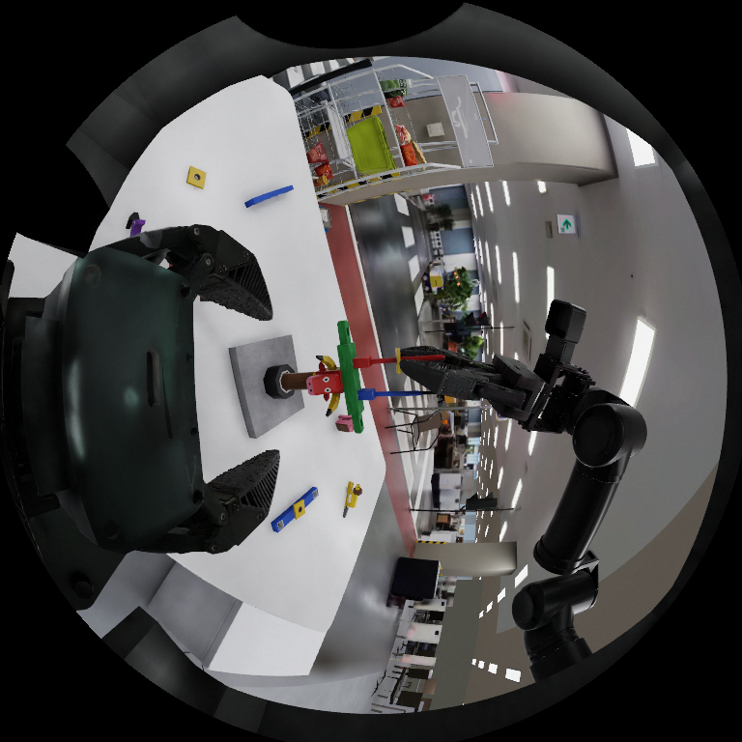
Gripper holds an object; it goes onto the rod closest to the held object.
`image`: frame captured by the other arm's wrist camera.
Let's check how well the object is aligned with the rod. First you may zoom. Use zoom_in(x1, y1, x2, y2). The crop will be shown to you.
zoom_in(340, 310, 440, 410)
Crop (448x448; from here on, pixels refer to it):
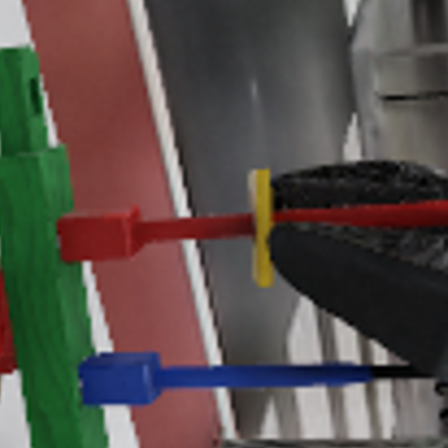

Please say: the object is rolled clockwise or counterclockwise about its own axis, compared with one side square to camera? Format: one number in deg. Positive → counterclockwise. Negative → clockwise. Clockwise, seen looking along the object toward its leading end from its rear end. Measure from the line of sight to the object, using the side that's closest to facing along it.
1

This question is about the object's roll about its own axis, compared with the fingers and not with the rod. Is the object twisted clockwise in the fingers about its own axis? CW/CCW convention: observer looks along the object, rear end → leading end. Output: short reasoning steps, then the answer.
Across its leading end, its midline runs from (252, 170) to (255, 282)
Square in the fingers, that would run from (253, 173) to (254, 278)
So it's rolled about 19° clockwise
Final answer: Yes

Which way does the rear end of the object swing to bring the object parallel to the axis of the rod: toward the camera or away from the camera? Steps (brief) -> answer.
If it were straight, the object would be seen about 76° from end-on
It's seen about 93° from end-on
Its rear end leans 93 - 76 = 17° away from the camera, so its leading end points toward the camera
Final answer: Toward

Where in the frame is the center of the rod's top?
(136, 232)

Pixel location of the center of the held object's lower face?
(254, 226)

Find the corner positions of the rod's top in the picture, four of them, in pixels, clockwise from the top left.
(125, 214), (140, 204), (146, 249), (131, 261)

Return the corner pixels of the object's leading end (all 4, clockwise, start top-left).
(249, 172), (255, 169), (258, 286), (252, 279)

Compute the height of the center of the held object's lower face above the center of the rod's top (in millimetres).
32.0

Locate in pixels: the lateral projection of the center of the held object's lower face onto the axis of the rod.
(255, 225)
